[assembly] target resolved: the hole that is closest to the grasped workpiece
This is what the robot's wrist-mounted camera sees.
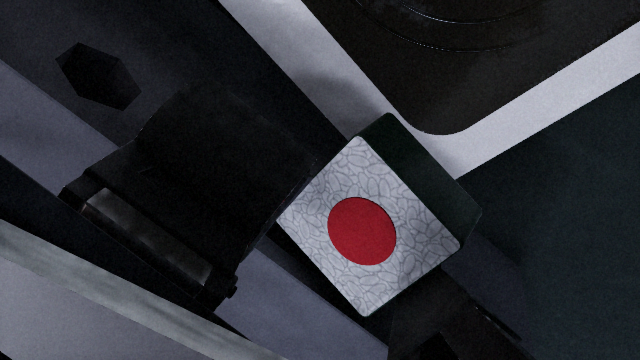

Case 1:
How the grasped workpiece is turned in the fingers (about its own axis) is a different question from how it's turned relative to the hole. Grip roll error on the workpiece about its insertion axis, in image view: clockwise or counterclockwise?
clockwise
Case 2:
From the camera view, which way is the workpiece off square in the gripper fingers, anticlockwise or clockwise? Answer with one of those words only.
clockwise
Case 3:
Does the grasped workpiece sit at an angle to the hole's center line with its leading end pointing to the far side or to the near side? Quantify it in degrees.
far side, 3°
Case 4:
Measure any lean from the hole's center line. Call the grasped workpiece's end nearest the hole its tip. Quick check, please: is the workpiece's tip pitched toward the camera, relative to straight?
No
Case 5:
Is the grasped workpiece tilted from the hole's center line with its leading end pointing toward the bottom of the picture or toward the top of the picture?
down
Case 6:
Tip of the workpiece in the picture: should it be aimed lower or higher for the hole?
higher
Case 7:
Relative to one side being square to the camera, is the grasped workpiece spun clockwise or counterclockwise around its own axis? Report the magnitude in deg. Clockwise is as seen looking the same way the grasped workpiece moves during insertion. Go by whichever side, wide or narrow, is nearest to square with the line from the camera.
counterclockwise, 3°
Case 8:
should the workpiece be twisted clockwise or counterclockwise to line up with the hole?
counterclockwise
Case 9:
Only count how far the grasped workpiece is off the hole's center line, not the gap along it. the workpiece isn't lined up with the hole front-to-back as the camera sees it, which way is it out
forward, toward the camera
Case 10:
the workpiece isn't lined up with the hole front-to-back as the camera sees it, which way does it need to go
back, away from the camera
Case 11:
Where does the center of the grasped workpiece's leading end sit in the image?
(334, 251)
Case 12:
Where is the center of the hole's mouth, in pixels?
(318, 243)
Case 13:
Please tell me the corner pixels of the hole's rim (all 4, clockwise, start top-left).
(276, 182), (369, 254), (361, 308), (257, 230)
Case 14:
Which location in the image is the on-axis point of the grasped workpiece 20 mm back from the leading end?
(380, 211)
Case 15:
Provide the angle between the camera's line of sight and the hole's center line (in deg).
55°
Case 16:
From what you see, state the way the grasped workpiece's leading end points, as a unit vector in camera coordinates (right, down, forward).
[-0.59, 0.59, 0.56]
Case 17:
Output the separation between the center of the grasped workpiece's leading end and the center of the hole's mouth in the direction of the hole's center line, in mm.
4.7 mm
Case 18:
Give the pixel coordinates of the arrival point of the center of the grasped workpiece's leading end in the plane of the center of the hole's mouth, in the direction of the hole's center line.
(323, 260)
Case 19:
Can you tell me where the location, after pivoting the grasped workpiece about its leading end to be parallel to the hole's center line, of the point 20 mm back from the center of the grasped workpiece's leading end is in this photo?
(384, 212)
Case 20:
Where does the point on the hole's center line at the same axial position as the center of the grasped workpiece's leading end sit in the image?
(328, 235)
